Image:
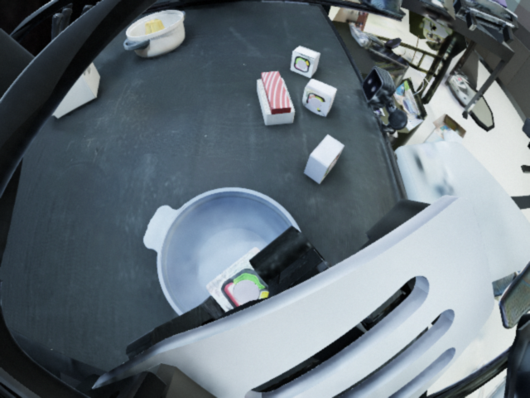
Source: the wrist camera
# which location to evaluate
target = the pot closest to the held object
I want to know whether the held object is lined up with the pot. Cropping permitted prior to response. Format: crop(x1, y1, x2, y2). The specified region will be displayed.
crop(110, 88, 420, 398)
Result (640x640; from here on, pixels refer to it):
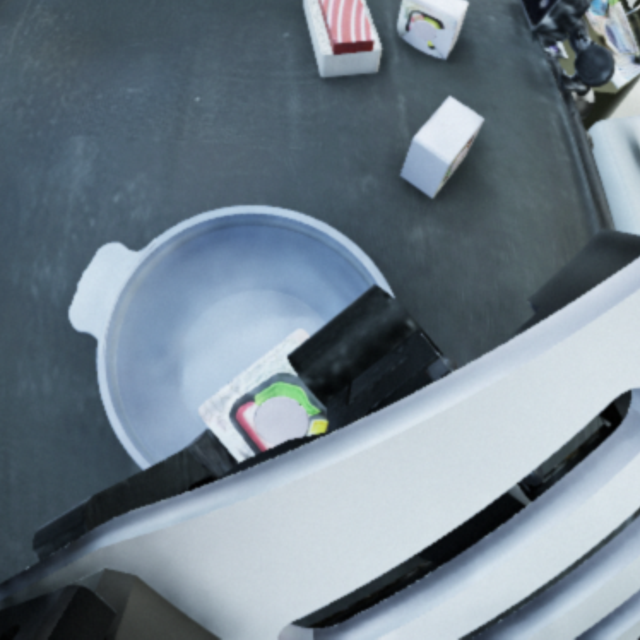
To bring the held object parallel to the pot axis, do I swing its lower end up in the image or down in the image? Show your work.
Lower end at (291, 402)
20 mm back along its center line: (283, 419)
If it were straight, that would be at (289, 398)
The difference has a component of 21.5 px down in the image
At about 3.28 px/mm, that's 21.5 / 3.28 = 6.6 mm
Its back end leans asin(6.6 / 20) = 19° that way, so its lower end points up in the image
=> Down
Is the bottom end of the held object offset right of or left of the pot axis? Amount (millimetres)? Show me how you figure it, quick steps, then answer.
Lower end at (291, 402), pot at (247, 351)
Gap along the axis ≈ 11.1 mm
Pushed straight in, it lands at (292, 404)
Its miss has a component of 46.6 px right
Scale that way ≈ 2.74 px/mm
Offset = 46.6 / 2.74 = 17.0 mm
=> 17.0 mm right
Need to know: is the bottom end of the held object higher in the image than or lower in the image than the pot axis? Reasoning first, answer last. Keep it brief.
Lower end at (291, 402), pot at (247, 351)
Gap along the axis ≈ 11.1 mm
Pushed straight in, it lands at (292, 404)
Its miss has a component of 51.8 px down in the image
Scale that way ≈ 2.69 px/mm
Offset = 51.8 / 2.69 = 19.3 mm
=> Lower
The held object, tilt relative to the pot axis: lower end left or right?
Right
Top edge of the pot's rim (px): (254, 212)
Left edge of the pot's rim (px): (104, 344)
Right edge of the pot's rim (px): (400, 352)
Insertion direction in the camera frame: [-0.03, 0.40, 0.91]
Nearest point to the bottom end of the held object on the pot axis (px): (243, 346)
